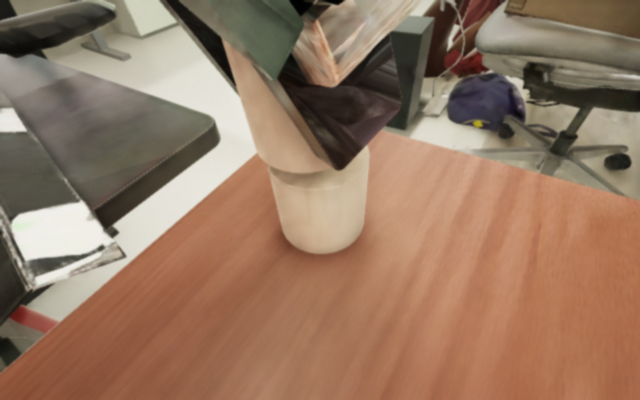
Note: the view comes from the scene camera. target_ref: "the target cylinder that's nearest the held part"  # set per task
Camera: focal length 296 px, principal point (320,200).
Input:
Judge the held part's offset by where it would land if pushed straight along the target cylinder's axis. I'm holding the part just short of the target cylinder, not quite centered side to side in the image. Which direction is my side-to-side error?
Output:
Leftward.
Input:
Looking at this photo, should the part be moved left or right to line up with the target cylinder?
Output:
It should be moved right.
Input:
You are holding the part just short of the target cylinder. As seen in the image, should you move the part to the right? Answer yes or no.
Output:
Yes
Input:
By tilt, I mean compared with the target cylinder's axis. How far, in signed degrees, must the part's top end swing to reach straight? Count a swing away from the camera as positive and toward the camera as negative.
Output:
+2.7°
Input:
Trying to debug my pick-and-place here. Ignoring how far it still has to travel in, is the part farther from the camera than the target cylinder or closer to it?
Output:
Farther
